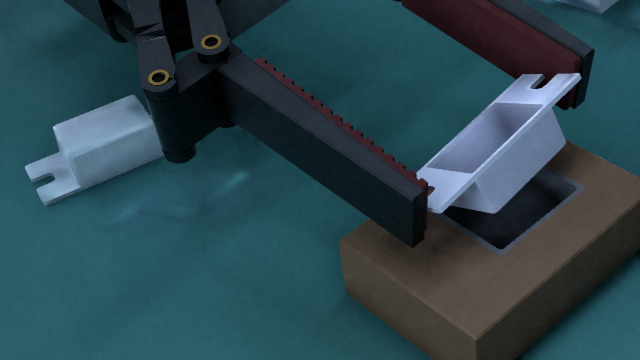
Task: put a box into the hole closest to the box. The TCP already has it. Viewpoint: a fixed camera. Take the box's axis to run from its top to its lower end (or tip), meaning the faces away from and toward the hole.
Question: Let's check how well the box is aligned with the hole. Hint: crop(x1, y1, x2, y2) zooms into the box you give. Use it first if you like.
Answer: crop(410, 80, 640, 310)
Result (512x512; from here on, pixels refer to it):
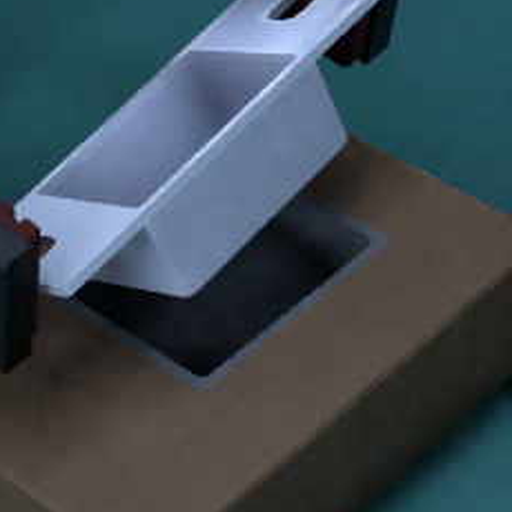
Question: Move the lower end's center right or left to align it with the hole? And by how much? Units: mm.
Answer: 0 mm
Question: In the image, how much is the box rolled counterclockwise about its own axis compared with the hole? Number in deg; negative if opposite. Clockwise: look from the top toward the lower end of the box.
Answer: -1.3
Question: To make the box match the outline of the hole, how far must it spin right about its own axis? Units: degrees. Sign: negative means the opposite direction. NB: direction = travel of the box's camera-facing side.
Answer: 1.3
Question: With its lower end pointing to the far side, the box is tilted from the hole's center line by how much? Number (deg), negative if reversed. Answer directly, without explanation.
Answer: -11.2
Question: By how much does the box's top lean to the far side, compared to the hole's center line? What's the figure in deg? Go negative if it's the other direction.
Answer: 11.2
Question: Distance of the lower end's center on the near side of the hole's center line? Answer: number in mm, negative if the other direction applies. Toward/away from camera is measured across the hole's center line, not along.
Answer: 0
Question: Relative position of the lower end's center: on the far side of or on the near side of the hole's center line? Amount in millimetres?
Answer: 0 mm
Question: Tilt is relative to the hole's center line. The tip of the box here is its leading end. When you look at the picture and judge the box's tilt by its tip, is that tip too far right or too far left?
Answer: The tip is too far right.
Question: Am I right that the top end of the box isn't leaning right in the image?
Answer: Yes
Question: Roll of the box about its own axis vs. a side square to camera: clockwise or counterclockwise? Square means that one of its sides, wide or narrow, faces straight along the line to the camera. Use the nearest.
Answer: Counterclockwise
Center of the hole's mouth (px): (217, 264)
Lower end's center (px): (214, 212)
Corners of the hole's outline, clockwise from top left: (59, 288), (230, 160), (375, 241), (202, 379)
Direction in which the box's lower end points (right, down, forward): [0.51, 0.77, 0.37]
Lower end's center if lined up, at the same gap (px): (218, 214)
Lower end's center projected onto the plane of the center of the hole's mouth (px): (214, 262)
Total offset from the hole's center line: 1 mm
